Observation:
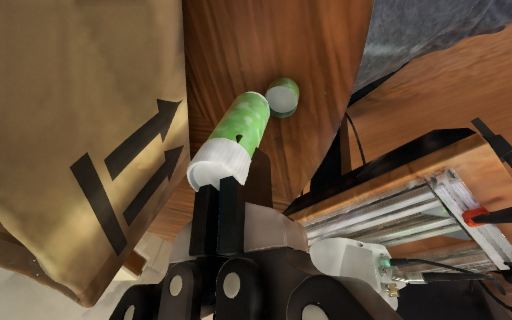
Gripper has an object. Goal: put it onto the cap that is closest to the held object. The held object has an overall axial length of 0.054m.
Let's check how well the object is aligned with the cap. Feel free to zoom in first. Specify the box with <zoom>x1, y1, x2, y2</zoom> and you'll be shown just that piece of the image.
<zoom>160, 30, 320, 190</zoom>
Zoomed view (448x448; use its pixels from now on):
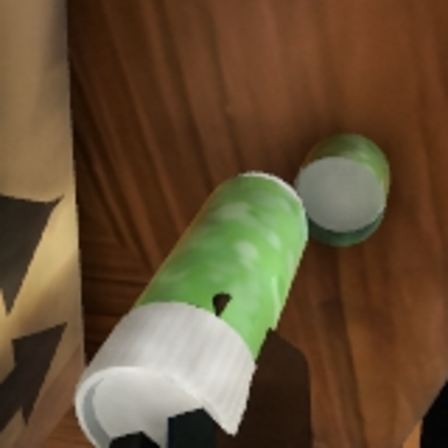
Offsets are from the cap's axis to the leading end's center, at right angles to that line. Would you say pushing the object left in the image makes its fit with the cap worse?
Yes
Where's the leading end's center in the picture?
[261, 214]
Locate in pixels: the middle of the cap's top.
[339, 192]
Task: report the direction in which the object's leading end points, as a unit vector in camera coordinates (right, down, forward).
[0.22, -0.62, 0.75]
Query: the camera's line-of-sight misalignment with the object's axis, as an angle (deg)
29
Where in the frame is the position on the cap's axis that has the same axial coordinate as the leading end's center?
[324, 236]
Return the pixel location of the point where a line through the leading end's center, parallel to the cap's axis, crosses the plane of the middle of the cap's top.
[283, 173]
